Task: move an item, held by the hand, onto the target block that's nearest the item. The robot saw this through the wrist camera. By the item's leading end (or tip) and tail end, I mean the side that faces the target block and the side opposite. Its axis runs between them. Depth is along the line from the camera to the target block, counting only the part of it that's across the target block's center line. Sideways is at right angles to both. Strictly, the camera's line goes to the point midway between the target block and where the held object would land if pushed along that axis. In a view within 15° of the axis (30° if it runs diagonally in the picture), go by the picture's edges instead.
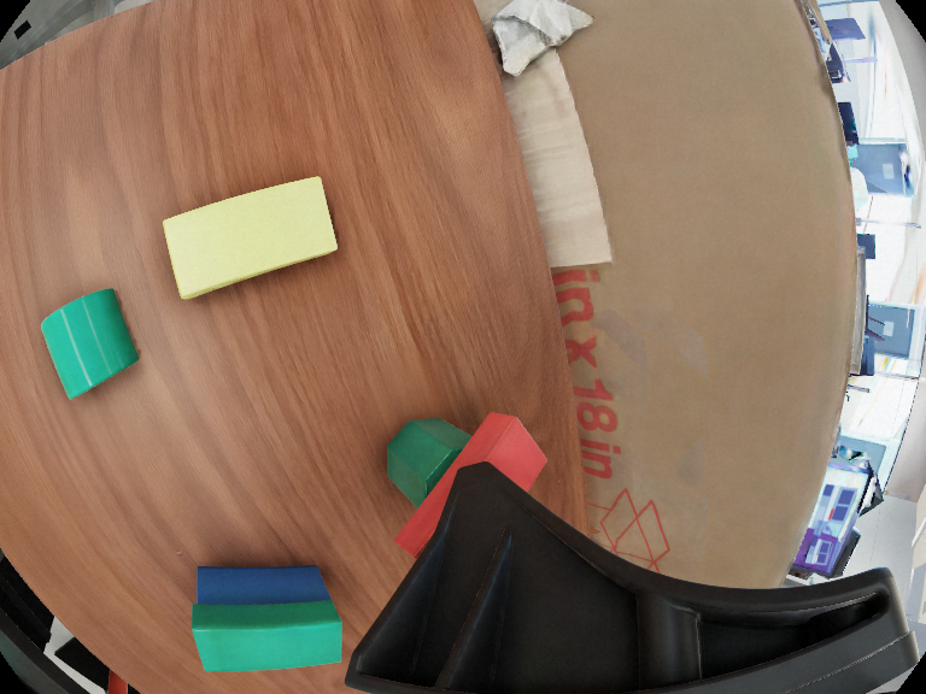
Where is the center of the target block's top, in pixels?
(466, 489)

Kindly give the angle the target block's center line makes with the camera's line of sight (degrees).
43

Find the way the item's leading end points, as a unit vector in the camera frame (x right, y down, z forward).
[-0.62, -0.01, 0.78]

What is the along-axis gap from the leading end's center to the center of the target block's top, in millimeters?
6.9

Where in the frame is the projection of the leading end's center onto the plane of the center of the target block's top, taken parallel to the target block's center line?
(455, 486)

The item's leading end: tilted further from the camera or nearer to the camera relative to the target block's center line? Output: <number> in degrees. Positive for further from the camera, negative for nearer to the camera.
0

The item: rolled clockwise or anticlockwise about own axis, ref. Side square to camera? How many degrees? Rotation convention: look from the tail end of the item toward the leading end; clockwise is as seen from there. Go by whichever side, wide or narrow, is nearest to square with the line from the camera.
13° clockwise

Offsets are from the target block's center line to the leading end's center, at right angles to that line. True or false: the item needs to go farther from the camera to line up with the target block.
True

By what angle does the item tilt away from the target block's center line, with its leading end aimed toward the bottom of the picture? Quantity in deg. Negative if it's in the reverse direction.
9
